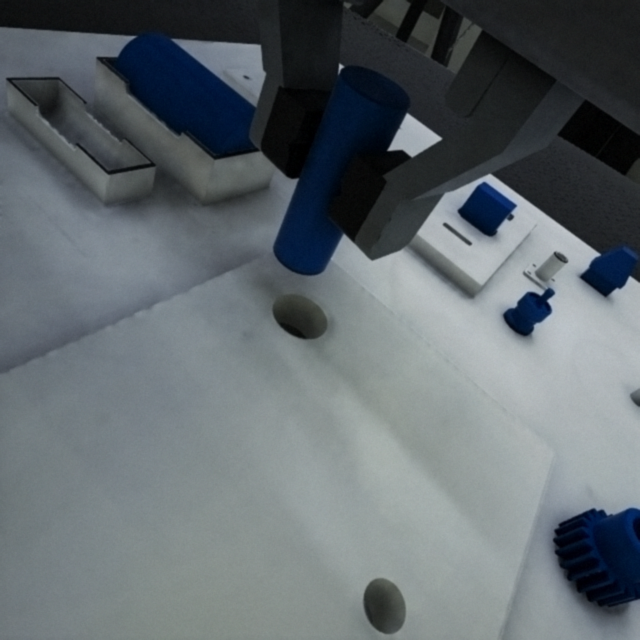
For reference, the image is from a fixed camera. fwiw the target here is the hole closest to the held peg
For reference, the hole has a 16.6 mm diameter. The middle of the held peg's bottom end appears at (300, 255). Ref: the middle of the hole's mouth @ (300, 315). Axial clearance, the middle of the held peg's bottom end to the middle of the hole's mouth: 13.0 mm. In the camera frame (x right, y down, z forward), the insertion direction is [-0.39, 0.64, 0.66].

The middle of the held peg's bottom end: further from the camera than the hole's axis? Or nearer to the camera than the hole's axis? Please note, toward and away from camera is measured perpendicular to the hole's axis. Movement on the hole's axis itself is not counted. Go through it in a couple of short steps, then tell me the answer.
Lower end at (300, 255), hole at (300, 315)
Gap along the axis ≈ 13.0 mm
Pushed straight in, it lands at (284, 287)
Its miss has a component of 17.1 px further from the camera
Scale that way ≈ 2.23 px/mm
Offset = 17.1 / 2.23 = 7.7 mm
Final answer: Further
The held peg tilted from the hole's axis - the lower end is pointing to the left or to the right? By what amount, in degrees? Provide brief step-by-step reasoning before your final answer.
Lower end at (300, 255)
30 mm back along its center line: (341, 163)
If it were straight, that would be at (346, 162)
The difference has a component of 3.0 px to the left
At about 4.29 px/mm, that's 3.0 / 4.29 = 0.7 mm
Its rear end leans asin(0.7 / 30) = 1° that way, so its lower end points to the right
Final answer: 1° right
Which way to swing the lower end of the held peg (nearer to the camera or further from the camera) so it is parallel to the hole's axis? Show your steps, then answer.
Lower end at (300, 255)
30 mm back along its center line: (341, 163)
If it were straight, that would be at (346, 162)
The difference has a component of 3.3 px nearer to the camera
At about 1.76 px/mm, that's 3.3 / 1.76 = 1.9 mm
Its rear end leans asin(1.9 / 30) = 4° that way, so its lower end points further from the camera
Final answer: Nearer
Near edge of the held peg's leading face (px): (290, 272)
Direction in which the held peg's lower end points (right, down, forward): [-0.35, 0.61, 0.71]
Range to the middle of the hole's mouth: 12.9 cm
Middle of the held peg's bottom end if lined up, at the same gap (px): (318, 284)
